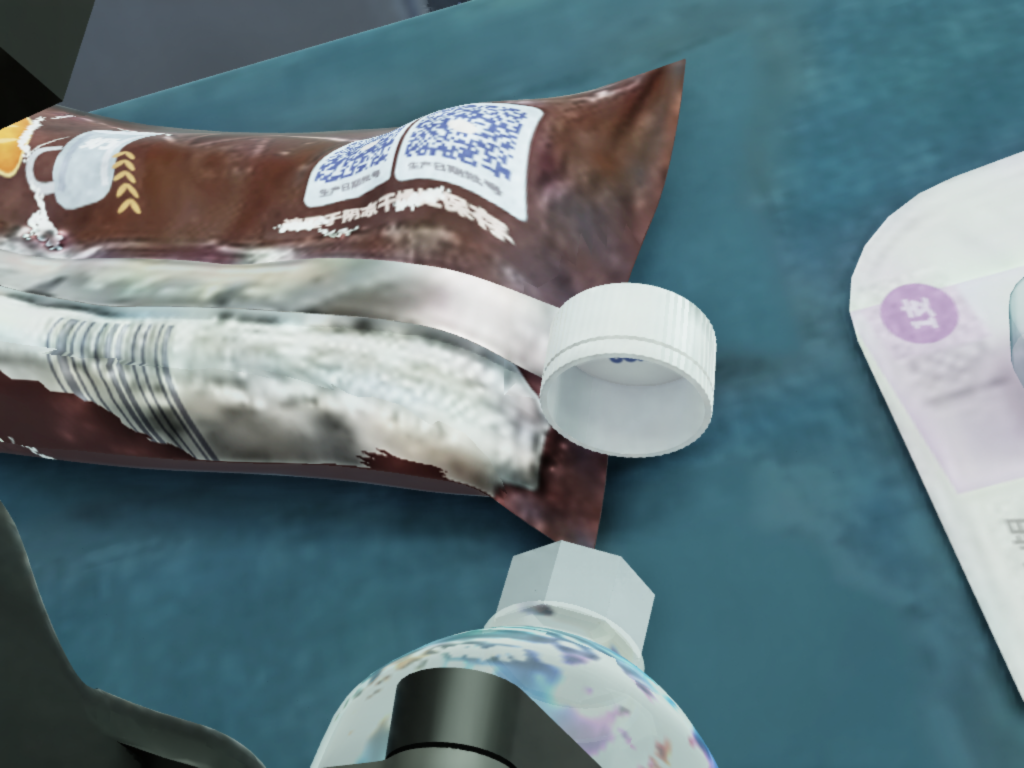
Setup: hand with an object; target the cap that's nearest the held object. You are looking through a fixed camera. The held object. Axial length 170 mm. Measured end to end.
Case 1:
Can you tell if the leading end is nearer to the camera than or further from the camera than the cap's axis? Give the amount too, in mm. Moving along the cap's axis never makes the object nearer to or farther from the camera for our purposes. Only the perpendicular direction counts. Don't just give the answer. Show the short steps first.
Leading end at (578, 593), cap at (625, 407)
Gap along the axis ≈ 42.6 mm
Pushed straight in, it lands at (604, 384)
Its miss has a component of 20.5 px nearer to the camera
Scale that way ≈ 3.51 px/mm
Offset = 20.5 / 3.51 = 5.8 mm
Answer: 5.8 mm nearer

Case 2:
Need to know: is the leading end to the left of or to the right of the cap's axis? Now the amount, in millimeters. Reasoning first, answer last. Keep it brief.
Leading end at (578, 593), cap at (625, 407)
Gap along the axis ≈ 42.6 mm
Pushed straight in, it lands at (604, 384)
Its miss has a component of 23.9 px to the left
Scale that way ≈ 5.78 px/mm
Offset = 23.9 / 5.78 = 4.1 mm
Answer: 4.1 mm left

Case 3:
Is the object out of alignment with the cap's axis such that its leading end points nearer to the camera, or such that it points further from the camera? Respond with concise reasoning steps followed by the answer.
If it were straight, the object would be seen about 58° from end-on
It's seen about 51° from end-on
Its rear end leans 58 - 51 = 7° nearer to the camera, so its leading end points further from the camera
Answer: further

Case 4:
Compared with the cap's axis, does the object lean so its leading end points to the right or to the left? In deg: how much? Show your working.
Leading end at (578, 593)
20 mm back along its center line: (552, 692)
If it were straight, that would be at (565, 704)
The difference has a component of 14.3 px to the left
At about 6.55 px/mm, that's 14.3 / 6.55 = 2.2 mm
Its rear end leans asin(2.2 / 20) = 6° that way, so its leading end points to the right
Answer: 6° right

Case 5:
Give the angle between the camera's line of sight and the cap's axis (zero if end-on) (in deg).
53

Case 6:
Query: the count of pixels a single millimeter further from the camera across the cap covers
3.5

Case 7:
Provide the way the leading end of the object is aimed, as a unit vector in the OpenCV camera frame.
[0.22, -0.68, 0.70]
